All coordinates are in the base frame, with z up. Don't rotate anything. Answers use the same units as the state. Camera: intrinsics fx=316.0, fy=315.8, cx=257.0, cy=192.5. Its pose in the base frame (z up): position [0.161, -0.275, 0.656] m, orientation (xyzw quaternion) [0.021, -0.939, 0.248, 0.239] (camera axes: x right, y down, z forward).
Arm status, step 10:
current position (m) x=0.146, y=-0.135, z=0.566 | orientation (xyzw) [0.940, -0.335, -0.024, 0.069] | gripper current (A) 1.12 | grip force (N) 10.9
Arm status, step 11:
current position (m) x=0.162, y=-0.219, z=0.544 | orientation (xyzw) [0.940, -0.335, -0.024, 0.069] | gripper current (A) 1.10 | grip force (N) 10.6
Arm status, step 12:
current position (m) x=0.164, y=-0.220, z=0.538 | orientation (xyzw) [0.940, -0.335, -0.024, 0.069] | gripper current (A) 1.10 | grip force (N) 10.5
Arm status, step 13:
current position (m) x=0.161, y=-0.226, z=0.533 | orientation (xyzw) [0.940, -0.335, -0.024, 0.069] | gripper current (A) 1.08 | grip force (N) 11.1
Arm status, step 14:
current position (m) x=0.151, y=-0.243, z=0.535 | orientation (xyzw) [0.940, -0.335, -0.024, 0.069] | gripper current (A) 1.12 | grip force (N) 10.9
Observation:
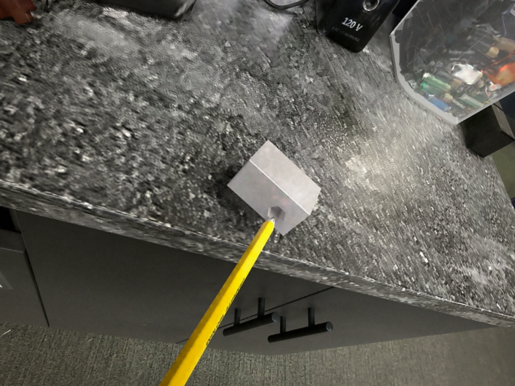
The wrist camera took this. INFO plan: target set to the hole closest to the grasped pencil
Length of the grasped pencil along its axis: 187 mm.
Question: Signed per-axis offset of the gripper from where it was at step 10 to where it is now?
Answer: x=0.005, y=-0.108, z=-0.031
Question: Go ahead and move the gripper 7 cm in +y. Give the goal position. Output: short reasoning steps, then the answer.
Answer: Now at x=0.151, y=-0.243, z=0.535
Move by x=0.000, y=0.070, z=0.000
x: 0.151 + 0.000 = 0.151
y: -0.243 + 0.070 = -0.173
z: 0.535 + 0.000 = 0.535
Answer: x=0.151, y=-0.173, z=0.535
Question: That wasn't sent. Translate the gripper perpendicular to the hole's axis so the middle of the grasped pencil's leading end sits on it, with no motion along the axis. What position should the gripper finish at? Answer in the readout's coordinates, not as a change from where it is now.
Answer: x=0.151, y=-0.242, z=0.533
